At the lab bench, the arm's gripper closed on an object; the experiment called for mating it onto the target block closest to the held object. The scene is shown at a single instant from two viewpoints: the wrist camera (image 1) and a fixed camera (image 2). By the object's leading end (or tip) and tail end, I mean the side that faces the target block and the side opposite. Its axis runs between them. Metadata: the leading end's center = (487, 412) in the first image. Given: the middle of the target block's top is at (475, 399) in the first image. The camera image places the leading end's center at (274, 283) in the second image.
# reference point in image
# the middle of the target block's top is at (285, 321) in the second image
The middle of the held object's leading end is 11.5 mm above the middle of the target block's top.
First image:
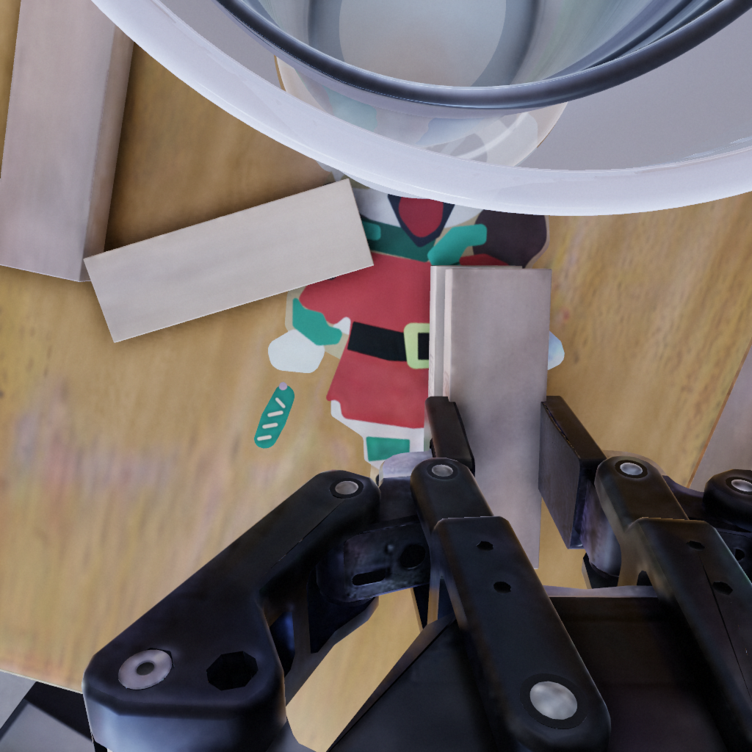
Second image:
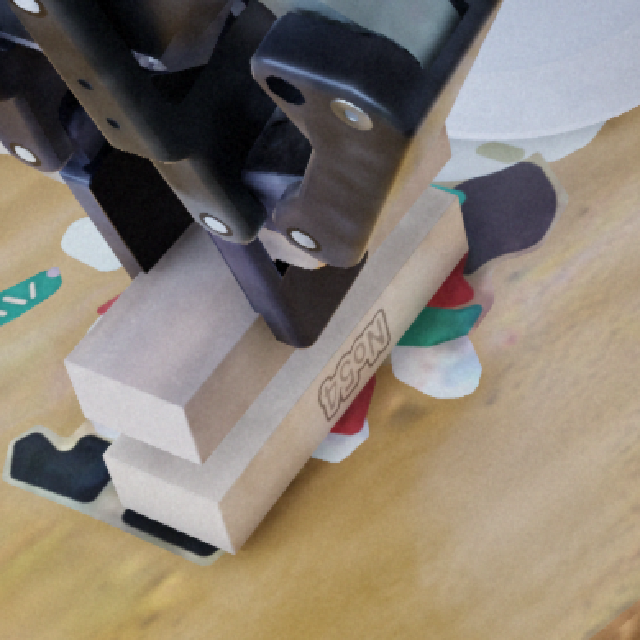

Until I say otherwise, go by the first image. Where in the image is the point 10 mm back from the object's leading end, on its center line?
(494, 420)
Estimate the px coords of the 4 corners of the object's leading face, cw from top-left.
(445, 268), (537, 269), (525, 546), (439, 546)
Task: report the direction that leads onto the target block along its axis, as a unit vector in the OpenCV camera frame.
[-0.02, -0.17, 0.98]
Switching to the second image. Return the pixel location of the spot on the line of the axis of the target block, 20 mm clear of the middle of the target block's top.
(262, 242)
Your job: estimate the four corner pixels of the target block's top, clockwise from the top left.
(346, 153), (461, 194), (217, 507), (98, 455)
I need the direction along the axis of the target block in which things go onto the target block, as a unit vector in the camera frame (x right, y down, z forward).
[0.14, 0.63, 0.76]
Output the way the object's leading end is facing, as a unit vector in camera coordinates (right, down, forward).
[0.14, 0.65, 0.75]
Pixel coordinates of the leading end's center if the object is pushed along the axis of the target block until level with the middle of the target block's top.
(287, 327)
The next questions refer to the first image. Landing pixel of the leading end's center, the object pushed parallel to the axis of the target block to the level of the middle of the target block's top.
(479, 403)
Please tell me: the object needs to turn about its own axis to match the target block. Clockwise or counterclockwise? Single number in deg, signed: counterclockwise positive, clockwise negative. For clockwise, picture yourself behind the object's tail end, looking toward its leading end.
0
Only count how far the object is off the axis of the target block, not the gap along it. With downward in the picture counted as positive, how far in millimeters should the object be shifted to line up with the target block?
-1 mm
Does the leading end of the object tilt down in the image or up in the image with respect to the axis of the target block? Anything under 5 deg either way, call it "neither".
neither
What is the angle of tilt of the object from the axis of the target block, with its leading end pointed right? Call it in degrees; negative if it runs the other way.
+1
